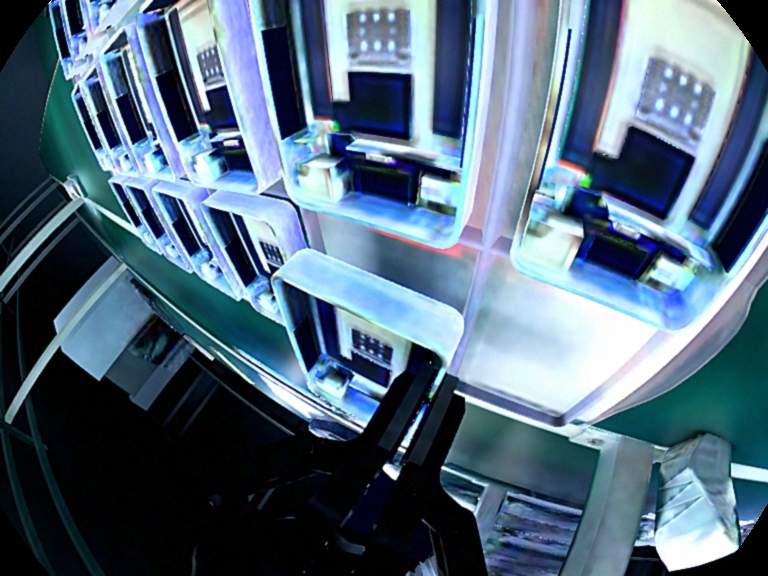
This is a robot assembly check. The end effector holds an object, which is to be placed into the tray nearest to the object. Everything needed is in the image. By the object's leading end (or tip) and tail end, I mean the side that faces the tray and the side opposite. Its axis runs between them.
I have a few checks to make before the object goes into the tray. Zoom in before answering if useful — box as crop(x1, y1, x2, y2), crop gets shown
crop(130, 90, 580, 540)
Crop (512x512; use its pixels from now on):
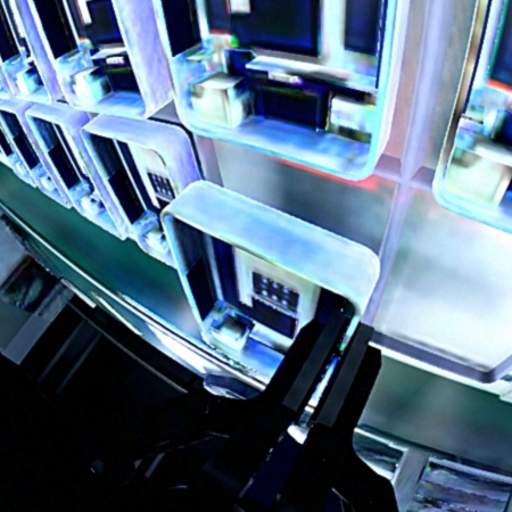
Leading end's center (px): (277, 297)
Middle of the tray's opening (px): (292, 252)
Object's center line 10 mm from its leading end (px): (265, 316)
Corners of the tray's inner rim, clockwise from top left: (194, 126), (399, 182), (358, 335), (240, 284)
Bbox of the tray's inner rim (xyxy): [194, 126, 399, 335]
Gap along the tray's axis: 26.1 mm
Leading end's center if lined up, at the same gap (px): (264, 295)
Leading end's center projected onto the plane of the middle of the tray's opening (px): (304, 252)
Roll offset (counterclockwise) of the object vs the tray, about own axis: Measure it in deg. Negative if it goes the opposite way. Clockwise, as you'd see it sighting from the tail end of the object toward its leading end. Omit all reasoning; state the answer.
-5
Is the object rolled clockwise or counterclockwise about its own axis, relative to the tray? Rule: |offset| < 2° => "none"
Clockwise
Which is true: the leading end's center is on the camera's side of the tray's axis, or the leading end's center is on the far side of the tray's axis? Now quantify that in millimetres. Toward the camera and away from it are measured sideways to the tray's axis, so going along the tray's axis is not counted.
5.7 mm to the camera's side
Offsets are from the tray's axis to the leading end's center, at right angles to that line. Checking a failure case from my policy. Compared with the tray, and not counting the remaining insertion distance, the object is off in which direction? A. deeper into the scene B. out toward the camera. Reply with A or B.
B
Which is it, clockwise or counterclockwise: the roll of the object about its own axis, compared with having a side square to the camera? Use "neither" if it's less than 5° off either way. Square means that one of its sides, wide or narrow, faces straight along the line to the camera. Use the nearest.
Counterclockwise
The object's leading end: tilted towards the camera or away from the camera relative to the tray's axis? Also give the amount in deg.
4° away
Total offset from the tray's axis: 7.6 mm
